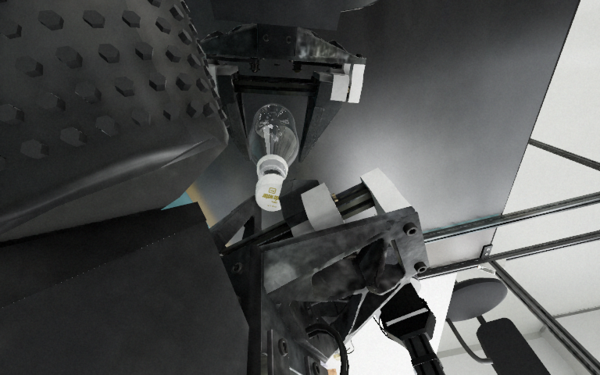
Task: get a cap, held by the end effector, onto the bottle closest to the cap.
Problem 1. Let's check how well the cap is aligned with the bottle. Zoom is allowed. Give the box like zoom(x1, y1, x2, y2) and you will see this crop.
zoom(210, 140, 310, 240)
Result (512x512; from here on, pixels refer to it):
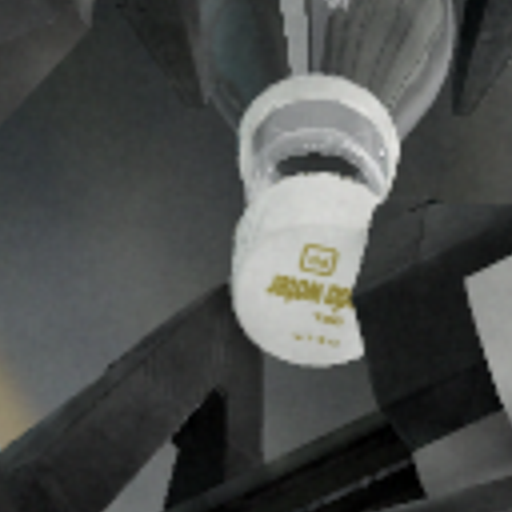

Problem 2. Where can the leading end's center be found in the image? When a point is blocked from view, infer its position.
[318, 246]

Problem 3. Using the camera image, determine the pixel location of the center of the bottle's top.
[315, 204]

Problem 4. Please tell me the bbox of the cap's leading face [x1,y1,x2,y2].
[234, 171, 400, 315]

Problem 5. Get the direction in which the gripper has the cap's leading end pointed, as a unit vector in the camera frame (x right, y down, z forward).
[-0.12, -0.48, 0.87]

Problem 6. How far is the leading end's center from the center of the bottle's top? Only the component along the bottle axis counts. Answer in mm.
3 mm

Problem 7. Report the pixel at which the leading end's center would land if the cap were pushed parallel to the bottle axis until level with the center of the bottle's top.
[318, 237]

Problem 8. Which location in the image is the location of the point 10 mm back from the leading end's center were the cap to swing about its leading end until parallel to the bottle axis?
[317, 276]

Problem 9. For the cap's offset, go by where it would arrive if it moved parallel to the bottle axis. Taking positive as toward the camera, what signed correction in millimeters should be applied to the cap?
+7 mm

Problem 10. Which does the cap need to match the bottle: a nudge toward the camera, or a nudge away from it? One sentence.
It needs a nudge toward the camera.
